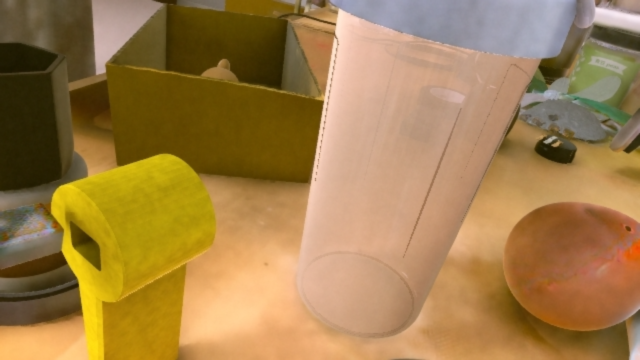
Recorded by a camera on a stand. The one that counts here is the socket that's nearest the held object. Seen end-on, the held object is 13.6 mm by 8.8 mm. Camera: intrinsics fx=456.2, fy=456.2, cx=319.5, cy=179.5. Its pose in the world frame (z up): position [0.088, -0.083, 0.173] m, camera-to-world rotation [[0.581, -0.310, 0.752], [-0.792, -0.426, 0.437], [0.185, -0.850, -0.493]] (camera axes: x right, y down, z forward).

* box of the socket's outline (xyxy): [69, 218, 101, 273]
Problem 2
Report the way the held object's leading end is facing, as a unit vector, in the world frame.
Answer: [0.99, -0.05, -0.11]
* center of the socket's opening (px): [85, 245]
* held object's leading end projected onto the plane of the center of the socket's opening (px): [72, 219]
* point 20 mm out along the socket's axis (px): [10, 278]
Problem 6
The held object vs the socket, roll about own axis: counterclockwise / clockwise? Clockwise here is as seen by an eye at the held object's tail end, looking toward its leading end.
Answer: clockwise
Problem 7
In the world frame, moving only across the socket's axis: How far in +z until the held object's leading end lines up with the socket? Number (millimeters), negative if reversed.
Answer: -6.3
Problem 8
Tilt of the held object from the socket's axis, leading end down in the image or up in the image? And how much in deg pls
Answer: 7° down
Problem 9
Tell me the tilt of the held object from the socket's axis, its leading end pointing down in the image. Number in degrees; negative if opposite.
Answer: 7
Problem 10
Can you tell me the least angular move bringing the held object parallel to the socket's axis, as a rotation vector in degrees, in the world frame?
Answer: [0, -7, 3]
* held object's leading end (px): [53, 226]
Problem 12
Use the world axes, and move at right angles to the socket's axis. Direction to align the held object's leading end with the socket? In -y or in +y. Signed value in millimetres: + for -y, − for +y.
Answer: 5.9
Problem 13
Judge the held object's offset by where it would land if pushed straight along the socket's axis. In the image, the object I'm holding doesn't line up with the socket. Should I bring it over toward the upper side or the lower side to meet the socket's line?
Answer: lower
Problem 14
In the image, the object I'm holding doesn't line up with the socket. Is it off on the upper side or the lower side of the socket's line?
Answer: upper
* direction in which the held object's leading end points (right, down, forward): [0.60, -0.19, 0.78]
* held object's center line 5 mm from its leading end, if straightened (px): [34, 233]
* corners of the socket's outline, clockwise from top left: [69, 218], [99, 244], [101, 273], [72, 246]
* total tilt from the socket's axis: 7°
